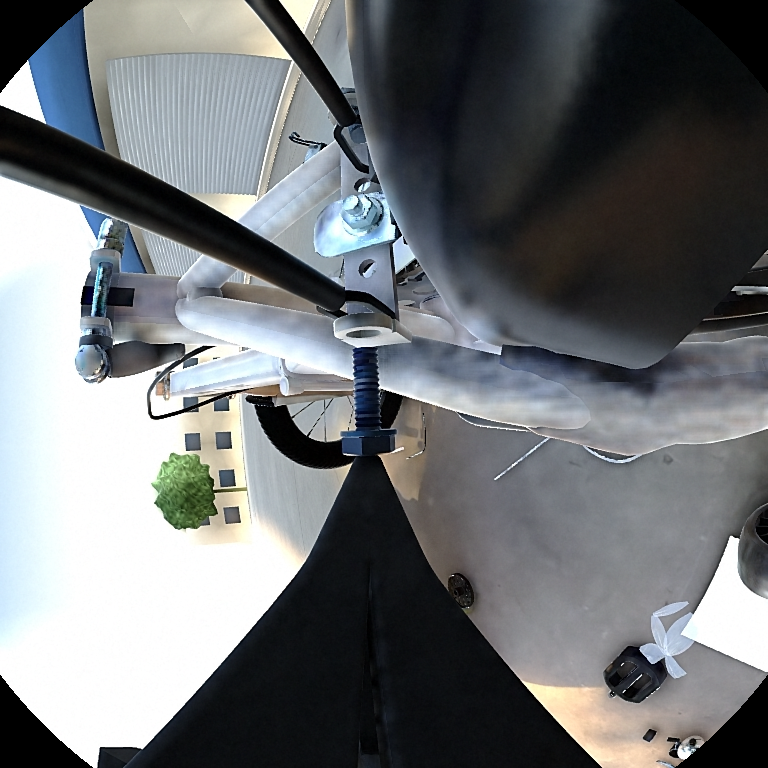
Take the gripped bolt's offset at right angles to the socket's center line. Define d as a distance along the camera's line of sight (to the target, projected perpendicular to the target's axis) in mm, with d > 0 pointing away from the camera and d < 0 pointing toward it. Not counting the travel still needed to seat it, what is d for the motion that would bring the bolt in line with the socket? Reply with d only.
-3
